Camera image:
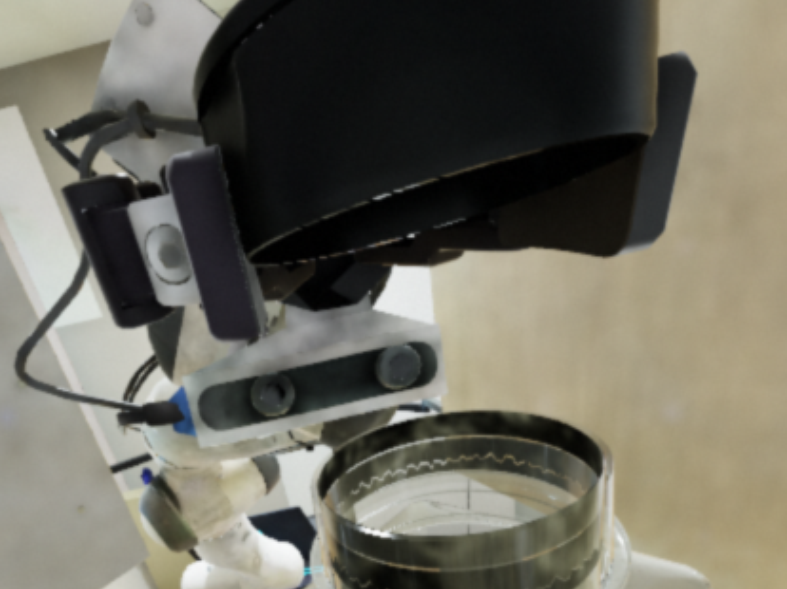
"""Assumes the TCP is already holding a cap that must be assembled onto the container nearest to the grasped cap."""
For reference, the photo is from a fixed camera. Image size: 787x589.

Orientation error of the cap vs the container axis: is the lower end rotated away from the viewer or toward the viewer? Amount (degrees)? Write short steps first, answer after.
If it were straight, the cap would be seen about 91° from end-on
It's seen about 96° from end-on
Its top leans 96 - 91 = 5° away from the viewer, so its lower end points toward the viewer
Answer: toward, 5°
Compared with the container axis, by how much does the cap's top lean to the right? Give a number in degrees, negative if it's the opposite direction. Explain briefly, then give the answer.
Lower end at x=422, y=215
10 mm back along its center line: x=410, y=132
If it were straight, that would be at x=414, y=130
The difference has a component of 4.3 px to the left
At about 7.8 px/mm, that's 4.3 / 7.8 = 0.6 mm
Its top leans asin(0.6 / 10) = 3° that way, so its lower end points to the right
Answer: -3
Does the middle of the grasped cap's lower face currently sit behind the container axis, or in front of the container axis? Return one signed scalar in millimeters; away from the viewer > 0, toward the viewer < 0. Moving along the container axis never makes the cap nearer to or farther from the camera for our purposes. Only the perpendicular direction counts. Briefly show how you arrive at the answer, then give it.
Lower end at x=422, y=215, container at x=448, y=459
Gap along the axis ≈ 36.7 mm
Pushed straight on, it lands at x=443, y=448
Its miss has a component of 11.8 px away from the viewer
Scale that way ≈ 2.38 px/mm
Offset = 11.8 / 2.38 = 5.0 mm
Answer: +5.0
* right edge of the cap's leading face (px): x=639, y=150
